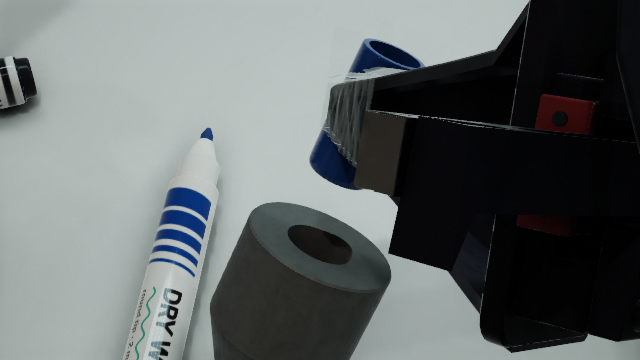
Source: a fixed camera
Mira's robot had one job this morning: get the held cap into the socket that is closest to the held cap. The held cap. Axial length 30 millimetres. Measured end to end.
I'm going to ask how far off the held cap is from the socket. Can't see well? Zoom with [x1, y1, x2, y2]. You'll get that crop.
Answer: [160, 0, 460, 300]
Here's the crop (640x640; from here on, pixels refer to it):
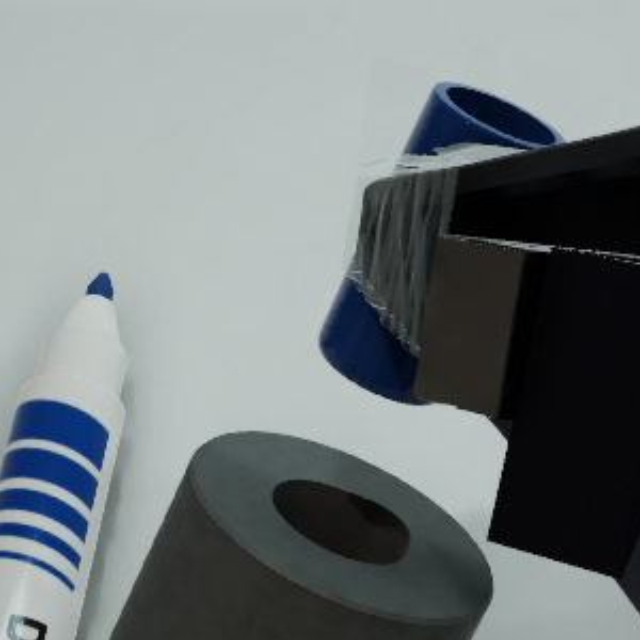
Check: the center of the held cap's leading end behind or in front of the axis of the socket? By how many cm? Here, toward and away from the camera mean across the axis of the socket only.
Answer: 0.5 cm in front
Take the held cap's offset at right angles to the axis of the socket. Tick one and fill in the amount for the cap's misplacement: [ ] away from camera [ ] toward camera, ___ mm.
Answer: Toward camera, 5 mm
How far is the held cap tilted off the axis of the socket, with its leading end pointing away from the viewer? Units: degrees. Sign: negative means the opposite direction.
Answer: 0
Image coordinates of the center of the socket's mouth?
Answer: [345, 520]
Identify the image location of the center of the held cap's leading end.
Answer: [384, 370]
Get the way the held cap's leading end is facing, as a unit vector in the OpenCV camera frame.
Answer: [-0.40, 0.84, 0.36]
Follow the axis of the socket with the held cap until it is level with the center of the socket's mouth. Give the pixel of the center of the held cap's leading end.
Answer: [310, 523]
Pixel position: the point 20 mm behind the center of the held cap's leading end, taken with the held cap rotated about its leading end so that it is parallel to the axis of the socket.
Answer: [463, 206]
